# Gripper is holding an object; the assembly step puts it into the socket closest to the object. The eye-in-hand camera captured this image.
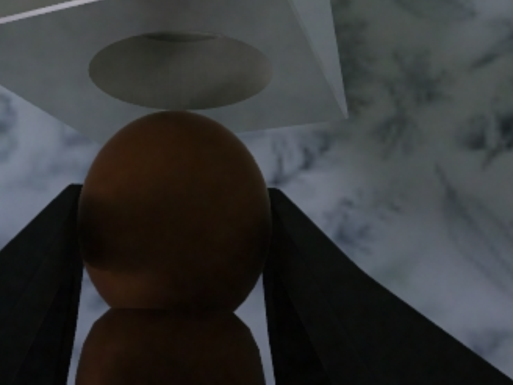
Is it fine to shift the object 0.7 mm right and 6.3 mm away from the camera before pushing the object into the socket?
Not yet. That move goes the wrong way. Tilt the object's back end 3 degrees towards the camera, pivoting on its leading end. Move the object 0.7 mm right and 6.3 mm towards the camera. Then slide it straight in.
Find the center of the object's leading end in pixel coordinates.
(176, 114)
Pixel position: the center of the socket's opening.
(180, 76)
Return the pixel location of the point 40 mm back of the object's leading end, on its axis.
(171, 343)
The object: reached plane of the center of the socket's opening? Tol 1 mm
No
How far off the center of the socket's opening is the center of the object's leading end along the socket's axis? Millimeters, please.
5.6 mm
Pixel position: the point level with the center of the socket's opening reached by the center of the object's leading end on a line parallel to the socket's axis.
(176, 89)
